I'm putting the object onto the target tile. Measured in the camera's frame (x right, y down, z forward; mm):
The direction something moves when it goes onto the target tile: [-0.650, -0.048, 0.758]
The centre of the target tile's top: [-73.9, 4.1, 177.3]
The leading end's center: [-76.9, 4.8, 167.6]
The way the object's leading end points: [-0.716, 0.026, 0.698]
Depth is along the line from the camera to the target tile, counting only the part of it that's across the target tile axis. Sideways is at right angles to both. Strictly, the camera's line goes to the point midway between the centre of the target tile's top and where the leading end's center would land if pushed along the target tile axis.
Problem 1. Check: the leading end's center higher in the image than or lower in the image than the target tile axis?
Lower
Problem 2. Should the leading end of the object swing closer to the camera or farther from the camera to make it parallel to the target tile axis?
Farther
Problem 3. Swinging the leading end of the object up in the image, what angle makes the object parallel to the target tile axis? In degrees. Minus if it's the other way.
5
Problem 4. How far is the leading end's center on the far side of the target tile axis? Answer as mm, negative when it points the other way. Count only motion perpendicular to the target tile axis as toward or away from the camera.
-8.2
